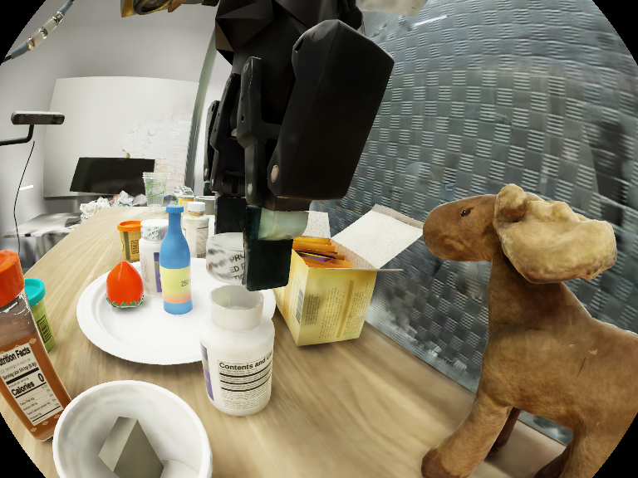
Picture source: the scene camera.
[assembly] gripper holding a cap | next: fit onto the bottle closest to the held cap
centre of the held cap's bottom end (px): (241, 271)
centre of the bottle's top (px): (236, 295)
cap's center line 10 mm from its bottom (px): (242, 253)
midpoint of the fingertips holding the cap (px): (244, 272)
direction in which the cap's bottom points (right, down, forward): [-0.14, 0.97, 0.22]
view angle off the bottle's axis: 62°
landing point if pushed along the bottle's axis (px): (240, 295)
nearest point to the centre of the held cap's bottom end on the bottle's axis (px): (237, 271)
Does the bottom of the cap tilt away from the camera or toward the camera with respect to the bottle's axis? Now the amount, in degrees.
1° toward
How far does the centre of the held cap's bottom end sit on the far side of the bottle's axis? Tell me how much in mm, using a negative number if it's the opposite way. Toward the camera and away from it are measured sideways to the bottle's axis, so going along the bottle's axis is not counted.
0.5
